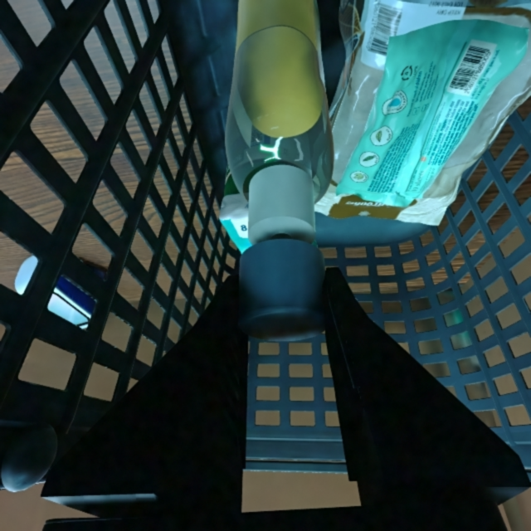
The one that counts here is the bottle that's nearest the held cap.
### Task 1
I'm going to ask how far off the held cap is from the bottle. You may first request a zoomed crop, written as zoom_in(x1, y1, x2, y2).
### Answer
zoom_in(170, 170, 360, 360)
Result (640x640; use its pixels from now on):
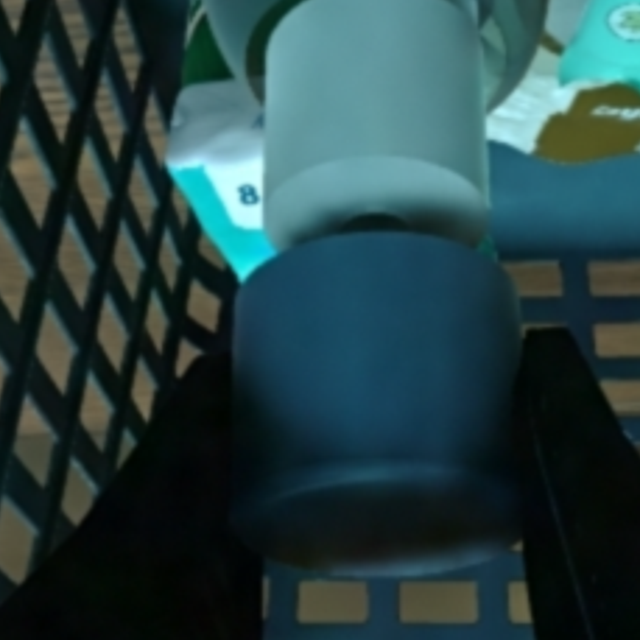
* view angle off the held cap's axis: 60°
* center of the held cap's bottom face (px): [376, 311]
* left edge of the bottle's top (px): [260, 233]
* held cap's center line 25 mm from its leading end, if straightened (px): [377, 524]
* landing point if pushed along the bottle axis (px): [375, 247]
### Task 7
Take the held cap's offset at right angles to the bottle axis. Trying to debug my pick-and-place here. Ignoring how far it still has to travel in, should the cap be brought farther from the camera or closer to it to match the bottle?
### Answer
Closer
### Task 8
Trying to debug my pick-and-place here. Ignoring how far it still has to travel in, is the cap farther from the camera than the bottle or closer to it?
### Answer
Farther
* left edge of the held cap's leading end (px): [235, 314]
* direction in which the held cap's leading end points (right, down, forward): [0.00, -0.87, 0.50]
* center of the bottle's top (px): [375, 232]
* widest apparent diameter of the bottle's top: 231 px
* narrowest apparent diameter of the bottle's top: 127 px
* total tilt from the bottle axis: 2°
